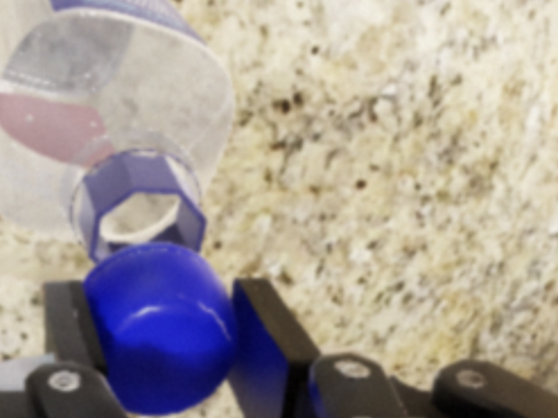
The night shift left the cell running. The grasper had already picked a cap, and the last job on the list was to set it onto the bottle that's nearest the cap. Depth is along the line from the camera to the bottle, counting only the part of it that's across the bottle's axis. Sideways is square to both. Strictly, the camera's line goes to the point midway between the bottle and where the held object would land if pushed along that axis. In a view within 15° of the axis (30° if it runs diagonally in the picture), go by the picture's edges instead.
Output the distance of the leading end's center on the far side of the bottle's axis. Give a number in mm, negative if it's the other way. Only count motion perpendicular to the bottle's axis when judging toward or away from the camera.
5.8
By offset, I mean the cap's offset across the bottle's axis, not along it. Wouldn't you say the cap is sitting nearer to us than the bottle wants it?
No
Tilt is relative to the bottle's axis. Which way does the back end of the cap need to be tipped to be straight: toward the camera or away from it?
The back end needs to be tipped away from the camera.
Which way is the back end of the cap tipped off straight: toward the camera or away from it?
The back end is tipped toward the camera.
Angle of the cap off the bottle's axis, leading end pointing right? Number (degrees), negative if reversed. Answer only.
2
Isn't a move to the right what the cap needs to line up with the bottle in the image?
Yes
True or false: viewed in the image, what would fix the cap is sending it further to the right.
True
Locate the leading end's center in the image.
(147, 305)
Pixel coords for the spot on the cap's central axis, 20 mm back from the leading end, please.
(164, 362)
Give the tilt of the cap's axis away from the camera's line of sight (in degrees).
34°
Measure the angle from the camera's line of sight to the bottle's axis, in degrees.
34°
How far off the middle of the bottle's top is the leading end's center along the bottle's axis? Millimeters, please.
14.2 mm
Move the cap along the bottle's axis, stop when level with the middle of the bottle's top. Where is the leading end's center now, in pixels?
(134, 267)
